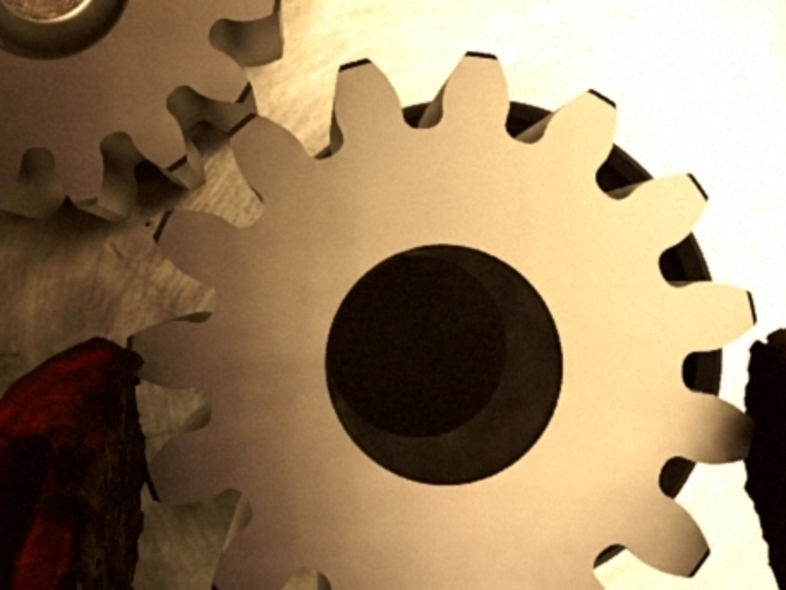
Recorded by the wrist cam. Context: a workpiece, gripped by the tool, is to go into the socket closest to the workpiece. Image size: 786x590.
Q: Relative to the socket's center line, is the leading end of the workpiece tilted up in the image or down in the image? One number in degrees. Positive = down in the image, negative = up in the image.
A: -1
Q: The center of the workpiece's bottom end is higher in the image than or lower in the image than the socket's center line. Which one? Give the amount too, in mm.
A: higher, 0.6 mm
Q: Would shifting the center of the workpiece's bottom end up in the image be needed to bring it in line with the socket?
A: no
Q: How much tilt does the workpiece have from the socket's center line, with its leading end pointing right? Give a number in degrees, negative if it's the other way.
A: 0
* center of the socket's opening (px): [476, 341]
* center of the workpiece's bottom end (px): [415, 345]
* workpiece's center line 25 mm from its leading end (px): [443, 363]
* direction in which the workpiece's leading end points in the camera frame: [0.01, 0.13, 0.99]
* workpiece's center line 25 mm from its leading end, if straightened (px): [446, 358]
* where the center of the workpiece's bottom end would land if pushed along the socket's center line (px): [393, 335]
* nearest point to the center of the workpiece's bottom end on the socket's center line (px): [519, 352]
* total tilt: 1°
